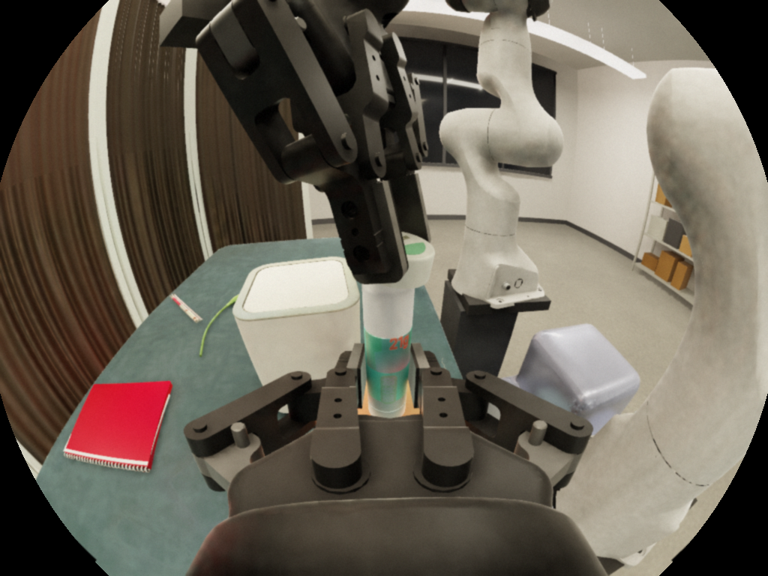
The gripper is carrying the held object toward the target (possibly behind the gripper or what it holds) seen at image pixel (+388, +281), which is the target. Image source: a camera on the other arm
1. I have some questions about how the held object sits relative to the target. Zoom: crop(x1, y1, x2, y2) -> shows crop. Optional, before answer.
crop(330, 210, 450, 330)
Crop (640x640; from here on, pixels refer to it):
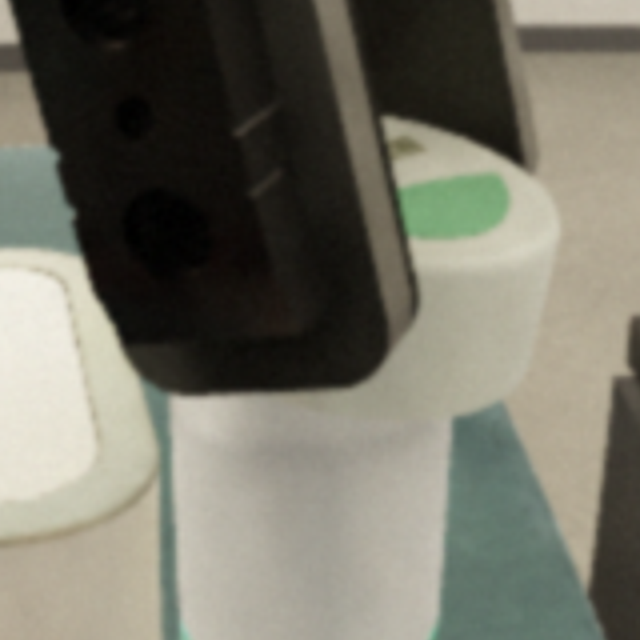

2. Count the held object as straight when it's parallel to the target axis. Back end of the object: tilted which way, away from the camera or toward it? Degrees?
Toward the camera, 4°

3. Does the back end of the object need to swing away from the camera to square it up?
Yes

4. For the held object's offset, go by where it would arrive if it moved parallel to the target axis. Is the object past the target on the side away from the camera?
Yes

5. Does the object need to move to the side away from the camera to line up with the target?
No

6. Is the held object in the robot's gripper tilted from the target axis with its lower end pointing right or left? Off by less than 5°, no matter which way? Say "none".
Left

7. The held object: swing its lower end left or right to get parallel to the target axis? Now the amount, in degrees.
Right, 9°

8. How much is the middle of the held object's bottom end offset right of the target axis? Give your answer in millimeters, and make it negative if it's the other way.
3

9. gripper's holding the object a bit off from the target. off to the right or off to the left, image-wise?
to the right
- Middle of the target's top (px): (311, 379)
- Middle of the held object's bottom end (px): (349, 322)
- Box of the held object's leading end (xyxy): [167, 239, 527, 423]
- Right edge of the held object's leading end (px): (527, 349)
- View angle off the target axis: 63°
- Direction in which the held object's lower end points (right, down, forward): [-0.15, 0.83, 0.53]
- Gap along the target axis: 4 mm
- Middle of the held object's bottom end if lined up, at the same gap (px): (311, 335)
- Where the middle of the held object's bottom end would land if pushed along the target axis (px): (349, 365)
